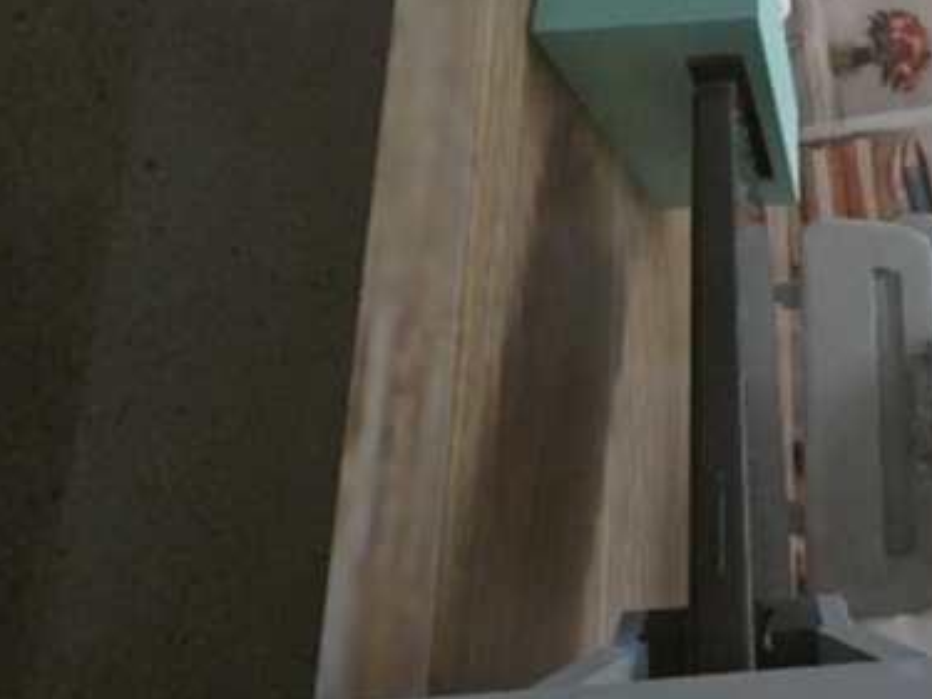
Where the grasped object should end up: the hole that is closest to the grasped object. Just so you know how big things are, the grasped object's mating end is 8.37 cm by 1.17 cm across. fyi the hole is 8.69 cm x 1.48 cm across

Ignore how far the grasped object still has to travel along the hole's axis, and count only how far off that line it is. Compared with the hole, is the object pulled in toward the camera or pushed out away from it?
Pulled in
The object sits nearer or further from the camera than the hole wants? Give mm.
Nearer, 3.0 mm.
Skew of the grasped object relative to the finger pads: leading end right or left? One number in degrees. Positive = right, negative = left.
+2.3
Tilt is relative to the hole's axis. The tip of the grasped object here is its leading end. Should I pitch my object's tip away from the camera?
No.
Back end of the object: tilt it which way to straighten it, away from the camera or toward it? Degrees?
Away from the camera, 14.6°
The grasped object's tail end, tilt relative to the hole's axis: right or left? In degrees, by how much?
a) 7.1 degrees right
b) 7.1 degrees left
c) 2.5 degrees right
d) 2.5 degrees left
c
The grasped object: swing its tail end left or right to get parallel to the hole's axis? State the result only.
Left
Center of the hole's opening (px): [737, 129]
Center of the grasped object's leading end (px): [735, 157]
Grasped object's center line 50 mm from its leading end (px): [740, 304]
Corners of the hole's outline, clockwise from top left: [687, 64], [742, 61], [773, 177], [733, 178]
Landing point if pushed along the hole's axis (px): [735, 125]
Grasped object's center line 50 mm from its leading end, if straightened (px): [732, 319]
